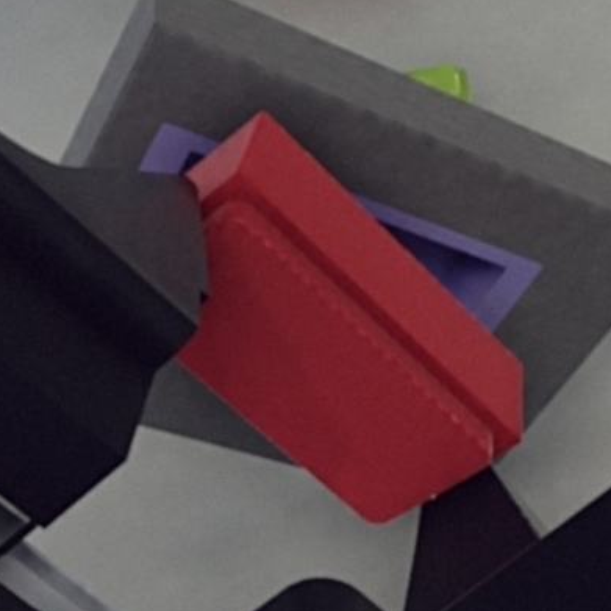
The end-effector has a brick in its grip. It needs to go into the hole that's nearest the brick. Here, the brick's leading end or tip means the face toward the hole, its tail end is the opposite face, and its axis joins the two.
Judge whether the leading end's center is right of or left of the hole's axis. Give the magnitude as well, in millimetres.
2.2 mm right
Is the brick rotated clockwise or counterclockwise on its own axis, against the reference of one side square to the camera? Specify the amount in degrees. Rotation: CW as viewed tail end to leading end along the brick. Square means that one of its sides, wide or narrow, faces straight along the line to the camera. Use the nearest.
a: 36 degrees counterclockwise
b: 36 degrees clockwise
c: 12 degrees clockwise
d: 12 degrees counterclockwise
b
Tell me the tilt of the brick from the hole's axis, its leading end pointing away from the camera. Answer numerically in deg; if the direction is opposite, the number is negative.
+6
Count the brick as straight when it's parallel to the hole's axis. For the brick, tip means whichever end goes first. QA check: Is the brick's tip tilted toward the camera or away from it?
The tip is tilted 6° away from the camera.
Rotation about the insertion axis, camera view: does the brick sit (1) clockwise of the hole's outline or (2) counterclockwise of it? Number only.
1
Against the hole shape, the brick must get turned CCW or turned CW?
CCW
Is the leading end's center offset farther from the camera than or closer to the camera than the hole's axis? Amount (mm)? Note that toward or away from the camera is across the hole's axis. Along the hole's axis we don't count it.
8.1 mm closer
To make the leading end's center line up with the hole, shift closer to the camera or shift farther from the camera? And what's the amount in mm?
8.1 mm farther
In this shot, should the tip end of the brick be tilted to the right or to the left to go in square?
It should be tilted to the left.
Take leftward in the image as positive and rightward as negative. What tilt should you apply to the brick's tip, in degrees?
14°
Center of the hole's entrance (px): [315, 278]
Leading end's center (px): [331, 292]
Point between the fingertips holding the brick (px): [318, 335]
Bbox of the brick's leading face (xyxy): [131, 109, 523, 447]
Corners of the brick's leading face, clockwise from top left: [131, 217], [263, 109], [523, 365], [387, 447]
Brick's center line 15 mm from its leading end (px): [318, 348]
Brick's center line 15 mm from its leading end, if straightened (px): [342, 353]
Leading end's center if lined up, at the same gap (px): [324, 329]
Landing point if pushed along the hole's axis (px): [321, 242]
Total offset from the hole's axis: 8.4 mm
